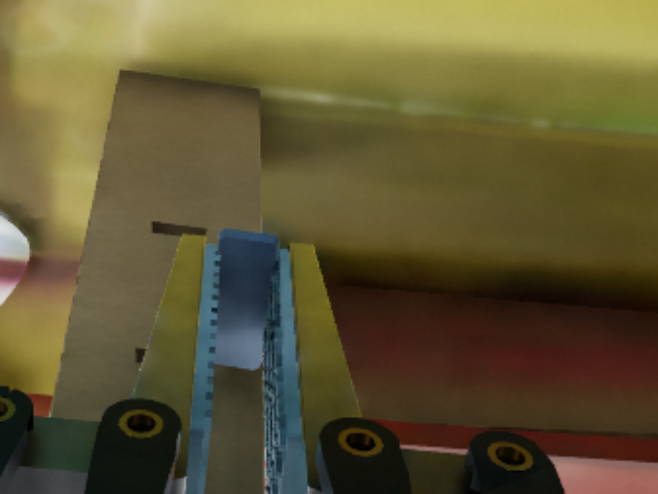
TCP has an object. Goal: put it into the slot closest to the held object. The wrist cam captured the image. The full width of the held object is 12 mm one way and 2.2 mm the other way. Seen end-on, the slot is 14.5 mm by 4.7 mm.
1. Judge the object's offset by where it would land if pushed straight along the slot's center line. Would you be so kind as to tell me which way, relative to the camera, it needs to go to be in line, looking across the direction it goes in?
Away from the camera
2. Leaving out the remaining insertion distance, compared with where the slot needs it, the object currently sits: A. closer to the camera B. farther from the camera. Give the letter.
A
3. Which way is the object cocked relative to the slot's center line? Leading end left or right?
Right
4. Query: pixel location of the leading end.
[232, 364]
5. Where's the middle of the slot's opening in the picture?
[167, 359]
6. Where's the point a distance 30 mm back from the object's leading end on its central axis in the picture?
[247, 253]
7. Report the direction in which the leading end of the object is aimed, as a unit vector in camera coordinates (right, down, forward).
[-0.06, 0.80, 0.60]
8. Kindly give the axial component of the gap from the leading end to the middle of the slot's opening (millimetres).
7.7 mm
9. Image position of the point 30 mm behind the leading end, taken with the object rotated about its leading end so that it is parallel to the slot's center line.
[257, 256]
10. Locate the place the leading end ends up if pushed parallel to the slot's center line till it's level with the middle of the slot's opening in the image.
[227, 389]
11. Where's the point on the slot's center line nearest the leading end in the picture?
[171, 334]
